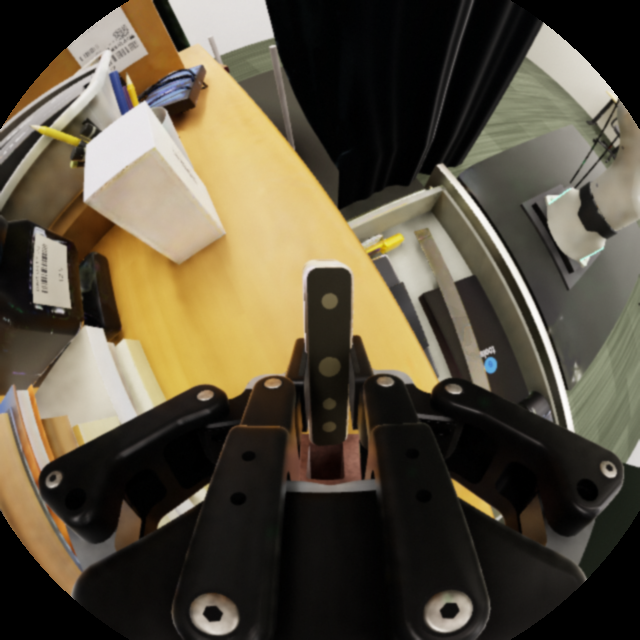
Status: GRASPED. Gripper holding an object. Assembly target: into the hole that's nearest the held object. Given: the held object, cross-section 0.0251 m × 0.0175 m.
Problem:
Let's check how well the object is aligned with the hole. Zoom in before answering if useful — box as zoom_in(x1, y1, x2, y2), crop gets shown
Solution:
zoom_in(220, 240, 500, 520)
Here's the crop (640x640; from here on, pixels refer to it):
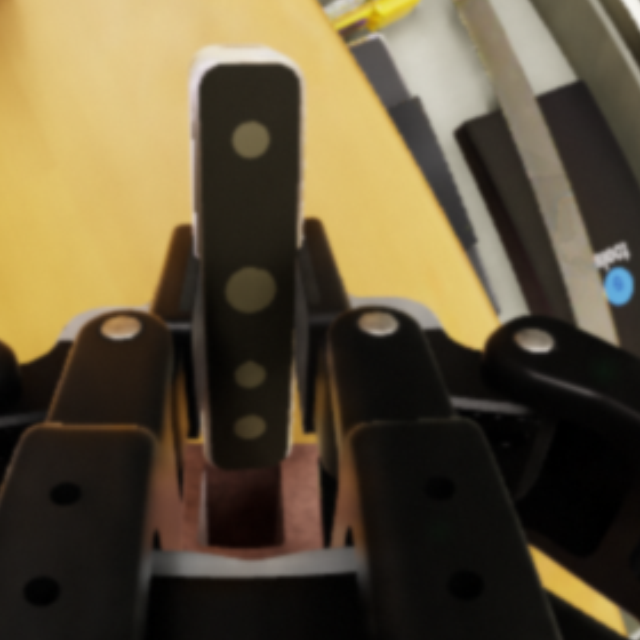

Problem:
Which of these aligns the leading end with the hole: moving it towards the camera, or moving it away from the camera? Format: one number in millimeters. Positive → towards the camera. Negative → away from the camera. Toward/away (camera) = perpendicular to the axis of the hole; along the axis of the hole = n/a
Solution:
8

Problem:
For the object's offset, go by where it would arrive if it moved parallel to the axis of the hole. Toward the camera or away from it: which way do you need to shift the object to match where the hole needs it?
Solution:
Toward

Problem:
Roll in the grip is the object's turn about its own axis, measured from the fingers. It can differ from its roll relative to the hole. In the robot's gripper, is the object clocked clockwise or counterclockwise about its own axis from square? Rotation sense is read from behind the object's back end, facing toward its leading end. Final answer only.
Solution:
counterclockwise

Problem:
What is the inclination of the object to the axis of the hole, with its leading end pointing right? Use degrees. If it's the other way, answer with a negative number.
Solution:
1

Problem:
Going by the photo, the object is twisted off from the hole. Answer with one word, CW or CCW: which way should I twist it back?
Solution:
CW

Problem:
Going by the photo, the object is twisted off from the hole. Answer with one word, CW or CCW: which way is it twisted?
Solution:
CCW

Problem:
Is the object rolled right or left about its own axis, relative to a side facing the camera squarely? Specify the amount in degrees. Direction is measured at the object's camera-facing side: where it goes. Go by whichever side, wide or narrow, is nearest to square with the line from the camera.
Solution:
right, 6 degrees
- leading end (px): (242,433)
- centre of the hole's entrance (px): (241,503)
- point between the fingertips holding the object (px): (248,266)
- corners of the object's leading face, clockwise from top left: (205,401), (267,396), (284,469), (212,475)
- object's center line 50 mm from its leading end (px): (242,223)
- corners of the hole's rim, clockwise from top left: (204,463), (280,463), (285,548), (196,547)
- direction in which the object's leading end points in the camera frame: [0.01, 0.95, 0.31]
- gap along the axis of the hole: 14 mm
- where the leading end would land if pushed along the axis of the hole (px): (241,477)
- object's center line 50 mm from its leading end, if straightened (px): (244,223)
